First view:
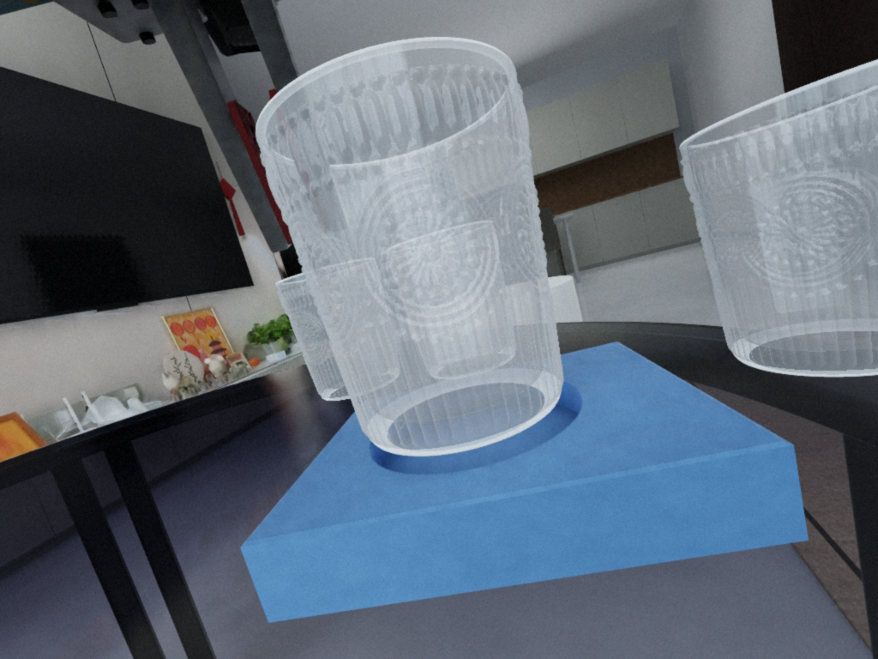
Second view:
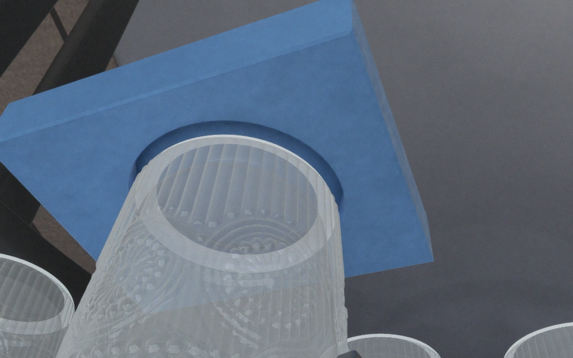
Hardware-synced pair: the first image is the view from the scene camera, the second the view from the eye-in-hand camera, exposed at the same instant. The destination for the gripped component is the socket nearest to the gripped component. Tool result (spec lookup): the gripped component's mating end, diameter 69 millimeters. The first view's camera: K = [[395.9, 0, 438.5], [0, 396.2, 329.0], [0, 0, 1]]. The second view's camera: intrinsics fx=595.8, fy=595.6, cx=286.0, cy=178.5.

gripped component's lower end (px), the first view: [464, 411]
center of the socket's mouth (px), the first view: [472, 415]
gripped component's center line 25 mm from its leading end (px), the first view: [446, 341]
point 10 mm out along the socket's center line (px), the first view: [464, 388]
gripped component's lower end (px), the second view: [237, 204]
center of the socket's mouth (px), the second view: [236, 205]
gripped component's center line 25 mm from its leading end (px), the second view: [226, 264]
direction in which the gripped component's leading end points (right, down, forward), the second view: [0.07, -0.70, 0.71]
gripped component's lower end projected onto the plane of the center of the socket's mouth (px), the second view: [238, 198]
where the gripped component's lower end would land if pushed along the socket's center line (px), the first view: [466, 419]

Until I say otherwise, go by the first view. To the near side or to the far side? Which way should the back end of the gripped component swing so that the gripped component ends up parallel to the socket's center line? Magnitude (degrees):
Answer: 0 degrees

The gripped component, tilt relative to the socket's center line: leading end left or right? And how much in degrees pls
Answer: 1 degree left

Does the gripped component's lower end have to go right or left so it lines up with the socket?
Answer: right

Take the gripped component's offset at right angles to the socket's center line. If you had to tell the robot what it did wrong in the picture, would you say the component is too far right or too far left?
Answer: I'd say it's too far left.

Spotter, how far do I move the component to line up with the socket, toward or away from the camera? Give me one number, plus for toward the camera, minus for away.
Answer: -2.6 mm

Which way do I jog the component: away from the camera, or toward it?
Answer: away

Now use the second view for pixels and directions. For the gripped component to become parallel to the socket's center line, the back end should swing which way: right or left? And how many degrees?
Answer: 1 degree right
